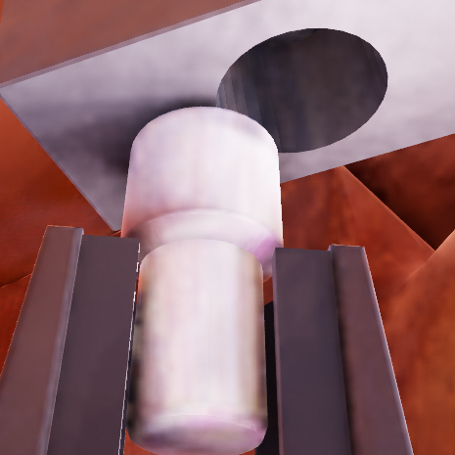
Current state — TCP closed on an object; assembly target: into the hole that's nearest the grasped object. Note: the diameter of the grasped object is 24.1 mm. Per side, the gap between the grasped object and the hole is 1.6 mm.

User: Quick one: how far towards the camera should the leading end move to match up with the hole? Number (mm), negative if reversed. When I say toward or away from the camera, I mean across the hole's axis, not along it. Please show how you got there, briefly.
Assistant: Leading end at (204, 154), hole at (302, 96)
Gap along the axis ≈ 1.9 mm
Pushed straight in, it lands at (203, 145)
Its miss has a component of 31.1 px farther from the camera
Scale that way ≈ 4.16 px/mm
Offset = 31.1 / 4.16 = 7.5 mm
So: 7.5

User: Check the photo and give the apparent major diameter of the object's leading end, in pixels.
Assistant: 146 px

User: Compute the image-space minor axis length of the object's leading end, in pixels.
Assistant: 93 px

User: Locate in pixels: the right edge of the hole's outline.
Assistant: (388, 80)

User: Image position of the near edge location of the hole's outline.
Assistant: (295, 30)

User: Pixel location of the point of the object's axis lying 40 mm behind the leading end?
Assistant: (197, 393)

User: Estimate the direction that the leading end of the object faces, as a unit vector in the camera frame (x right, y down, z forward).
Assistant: [0.01, -0.77, 0.64]

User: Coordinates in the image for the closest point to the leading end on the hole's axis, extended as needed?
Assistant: (304, 104)

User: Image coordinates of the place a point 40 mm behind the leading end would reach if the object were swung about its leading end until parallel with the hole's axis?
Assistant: (232, 389)
